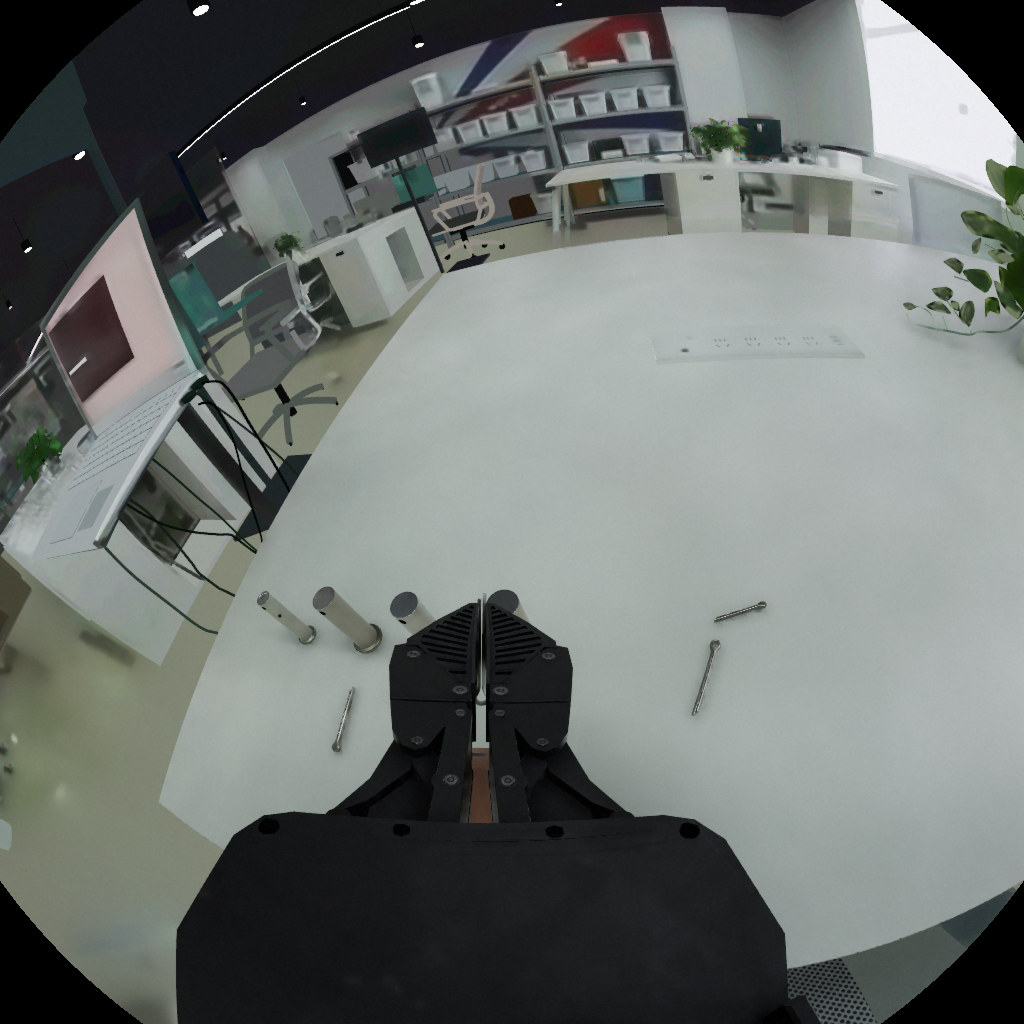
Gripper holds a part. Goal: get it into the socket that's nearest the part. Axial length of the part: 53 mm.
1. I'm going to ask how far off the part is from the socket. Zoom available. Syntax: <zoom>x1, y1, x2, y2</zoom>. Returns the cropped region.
<zoom>410, 650, 550, 790</zoom>
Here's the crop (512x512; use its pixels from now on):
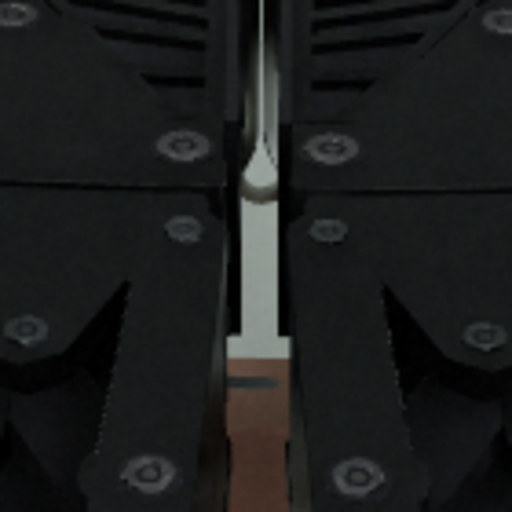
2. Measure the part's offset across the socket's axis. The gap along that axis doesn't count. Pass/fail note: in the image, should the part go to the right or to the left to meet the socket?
To the left
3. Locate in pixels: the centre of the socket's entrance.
(238, 382)
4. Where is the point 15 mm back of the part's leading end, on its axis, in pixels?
(261, 91)
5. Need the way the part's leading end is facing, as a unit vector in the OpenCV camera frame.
[-0.01, 0.98, -0.18]
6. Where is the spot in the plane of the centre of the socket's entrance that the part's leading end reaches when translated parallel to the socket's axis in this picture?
(260, 384)
